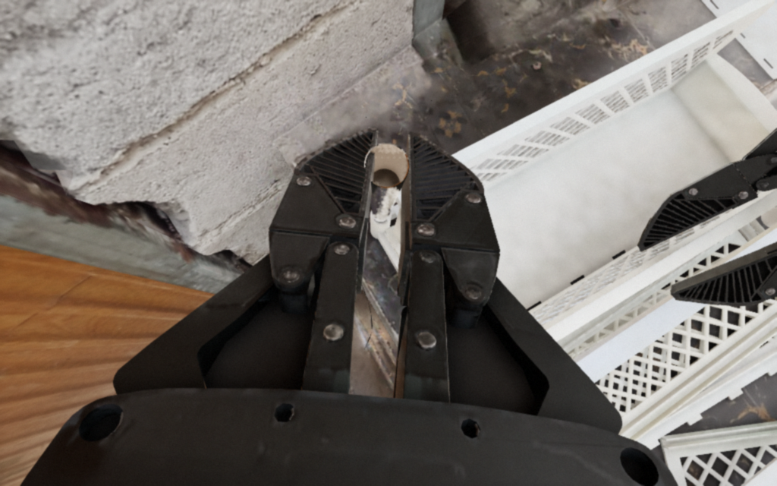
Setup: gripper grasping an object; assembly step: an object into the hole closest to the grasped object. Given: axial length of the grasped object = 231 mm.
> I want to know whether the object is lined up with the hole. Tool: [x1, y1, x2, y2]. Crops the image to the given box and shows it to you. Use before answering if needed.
[330, 170, 430, 270]
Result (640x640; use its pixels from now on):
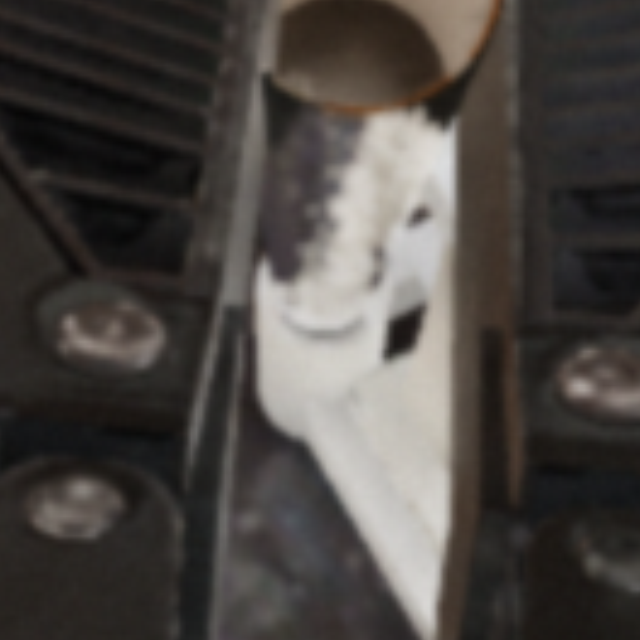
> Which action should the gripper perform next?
Swing the object's rear end 14° away from the camera, pivoting on its lower end. Then push it straight in.
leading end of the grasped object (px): [324, 277]
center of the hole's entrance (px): [323, 288]
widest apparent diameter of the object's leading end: 106 px
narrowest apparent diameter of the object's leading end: 104 px
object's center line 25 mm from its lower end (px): [325, 264]
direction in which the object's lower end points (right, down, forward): [-0.03, -0.01, 1.00]
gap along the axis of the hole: 3.6 mm
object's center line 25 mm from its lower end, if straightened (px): [327, 220]
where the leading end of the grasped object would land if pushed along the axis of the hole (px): [323, 285]
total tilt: 14°
